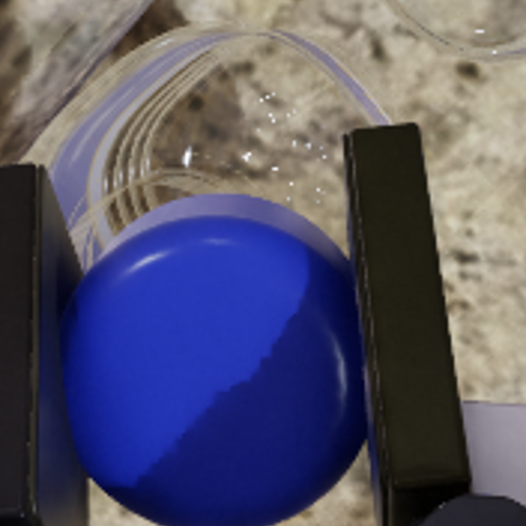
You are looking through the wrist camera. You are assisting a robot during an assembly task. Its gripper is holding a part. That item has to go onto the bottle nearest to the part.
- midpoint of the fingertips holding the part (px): (205, 218)
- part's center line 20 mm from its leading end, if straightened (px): (190, 387)

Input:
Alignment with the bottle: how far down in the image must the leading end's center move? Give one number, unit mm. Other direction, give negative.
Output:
-0.5

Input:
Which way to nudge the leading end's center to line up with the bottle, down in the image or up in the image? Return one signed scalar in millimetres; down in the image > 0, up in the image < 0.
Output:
-0.5
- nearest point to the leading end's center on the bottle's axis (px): (96, 333)
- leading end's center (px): (223, 342)

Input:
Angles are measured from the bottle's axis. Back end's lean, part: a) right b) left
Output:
a

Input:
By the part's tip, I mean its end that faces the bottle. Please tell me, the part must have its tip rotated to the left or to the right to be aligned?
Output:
To the right.
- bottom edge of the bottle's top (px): (155, 382)
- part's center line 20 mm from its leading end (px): (211, 389)
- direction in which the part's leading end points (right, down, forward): [0.05, -0.20, 0.98]
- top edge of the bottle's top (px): (153, 183)
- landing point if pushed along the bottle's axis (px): (259, 291)

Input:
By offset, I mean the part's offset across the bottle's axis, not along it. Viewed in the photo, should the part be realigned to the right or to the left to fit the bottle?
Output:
Left

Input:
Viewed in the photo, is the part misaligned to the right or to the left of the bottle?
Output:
Right
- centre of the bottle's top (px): (154, 284)

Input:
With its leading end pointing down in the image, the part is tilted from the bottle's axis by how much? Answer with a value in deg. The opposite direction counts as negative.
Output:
0
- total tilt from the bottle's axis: 6 deg
